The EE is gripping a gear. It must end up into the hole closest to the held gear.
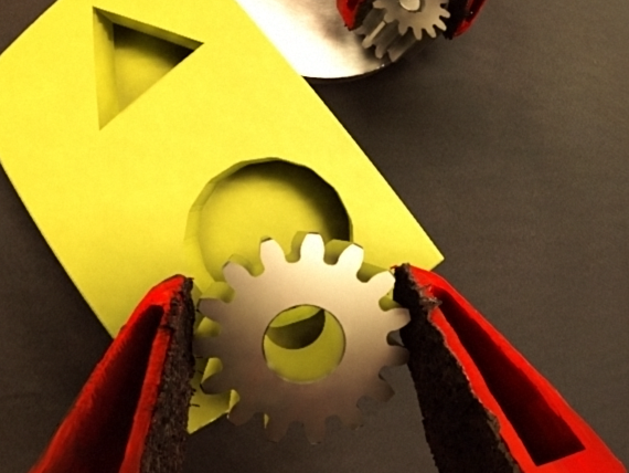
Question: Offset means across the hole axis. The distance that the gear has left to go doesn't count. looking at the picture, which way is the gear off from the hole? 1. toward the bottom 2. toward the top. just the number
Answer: 1
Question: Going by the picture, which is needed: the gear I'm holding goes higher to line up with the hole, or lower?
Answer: higher
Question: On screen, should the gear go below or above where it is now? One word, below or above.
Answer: above
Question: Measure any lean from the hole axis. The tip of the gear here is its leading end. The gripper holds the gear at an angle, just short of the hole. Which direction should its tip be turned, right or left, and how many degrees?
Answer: Right, 7 degrees
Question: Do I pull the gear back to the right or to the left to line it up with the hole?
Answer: left
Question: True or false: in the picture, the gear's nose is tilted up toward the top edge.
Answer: False
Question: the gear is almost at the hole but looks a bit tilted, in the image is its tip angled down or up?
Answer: its tip is angled down.
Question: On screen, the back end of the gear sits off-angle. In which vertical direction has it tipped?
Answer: Up
